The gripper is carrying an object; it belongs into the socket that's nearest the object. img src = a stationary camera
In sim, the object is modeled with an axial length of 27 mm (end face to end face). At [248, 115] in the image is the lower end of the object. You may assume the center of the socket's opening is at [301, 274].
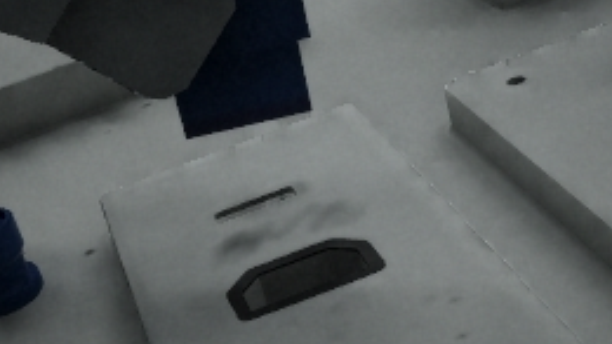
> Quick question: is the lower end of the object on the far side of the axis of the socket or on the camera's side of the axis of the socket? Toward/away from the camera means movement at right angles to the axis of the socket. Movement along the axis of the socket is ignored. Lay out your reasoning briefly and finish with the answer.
Lower end at [248, 115], socket at [301, 274]
Gap along the axis ≈ 26.1 mm
Pushed straight in, it lands at [295, 270]
Its miss has a component of 5.6 px away from the camera
Scale that way ≈ 3.32 px/mm
Offset = 5.6 / 3.32 = 1.7 mm
Answer: Far side
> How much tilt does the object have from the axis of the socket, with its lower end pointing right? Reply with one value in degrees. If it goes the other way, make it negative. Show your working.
Lower end at [248, 115]
10 mm back along its center line: [232, 47]
If it were straight, that would be at [227, 49]
The difference has a component of 4.3 px right
At about 7.38 px/mm, that's 4.3 / 7.38 = 0.6 mm
Its top leans asin(0.6 / 10) = 3° that way, so its lower end points left
Answer: -3
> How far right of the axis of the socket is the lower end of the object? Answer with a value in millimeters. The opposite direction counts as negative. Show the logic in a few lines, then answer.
Lower end at [248, 115], socket at [301, 274]
Gap along the axis ≈ 26.1 mm
Pushed straight in, it lands at [295, 270]
Its miss has a component of 4.0 px left
Scale that way ≈ 6.71 px/mm
Offset = 4.0 / 6.71 = 0.6 mm
Answer: -0.6
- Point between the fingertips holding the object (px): [187, 13]
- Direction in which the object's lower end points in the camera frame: [0.22, 0.84, 0.50]
